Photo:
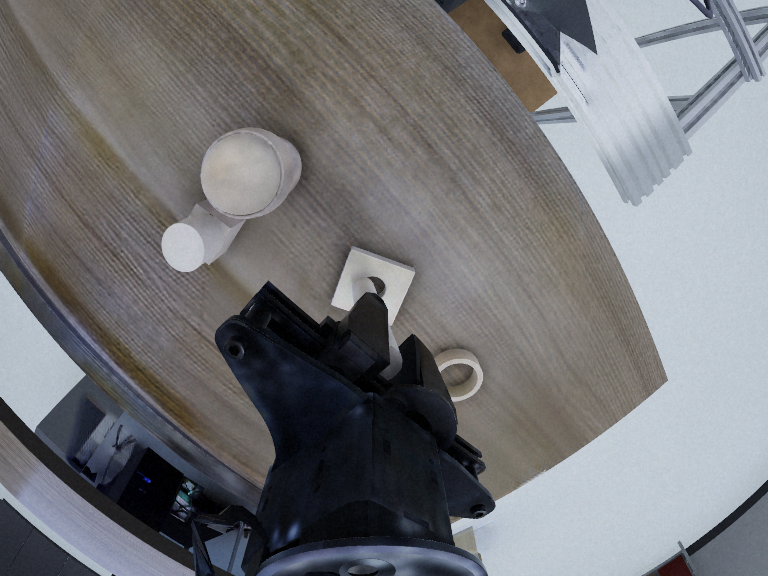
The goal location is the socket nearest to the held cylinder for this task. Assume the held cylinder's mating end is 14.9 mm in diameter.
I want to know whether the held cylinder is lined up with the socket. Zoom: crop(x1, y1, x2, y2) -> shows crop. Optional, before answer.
crop(330, 230, 430, 330)
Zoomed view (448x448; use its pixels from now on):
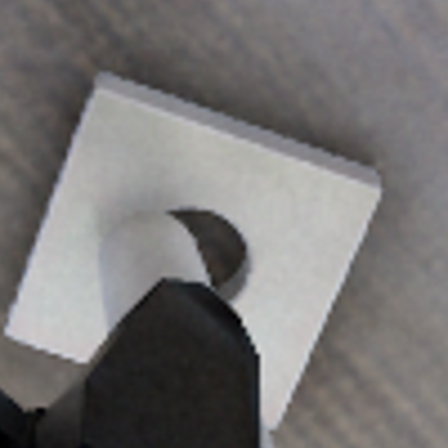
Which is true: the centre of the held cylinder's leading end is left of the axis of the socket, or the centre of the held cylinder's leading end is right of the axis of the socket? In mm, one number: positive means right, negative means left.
-7
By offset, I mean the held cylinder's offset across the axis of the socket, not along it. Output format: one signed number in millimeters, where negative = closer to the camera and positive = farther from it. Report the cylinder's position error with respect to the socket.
-1
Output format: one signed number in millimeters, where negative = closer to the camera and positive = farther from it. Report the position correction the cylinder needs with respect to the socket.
1
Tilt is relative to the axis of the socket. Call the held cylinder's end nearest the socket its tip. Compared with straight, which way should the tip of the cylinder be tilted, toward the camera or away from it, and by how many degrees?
Toward the camera, 9°
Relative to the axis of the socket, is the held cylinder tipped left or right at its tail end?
right
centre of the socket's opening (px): (191, 263)
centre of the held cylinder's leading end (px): (147, 259)
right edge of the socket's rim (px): (249, 267)
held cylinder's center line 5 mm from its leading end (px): (150, 267)
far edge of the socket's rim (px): (187, 316)
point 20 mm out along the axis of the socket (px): (189, 317)
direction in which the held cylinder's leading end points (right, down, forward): [-0.13, -0.23, 0.96]
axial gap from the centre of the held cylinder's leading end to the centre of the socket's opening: 3 mm
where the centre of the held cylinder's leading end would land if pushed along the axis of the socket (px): (148, 251)
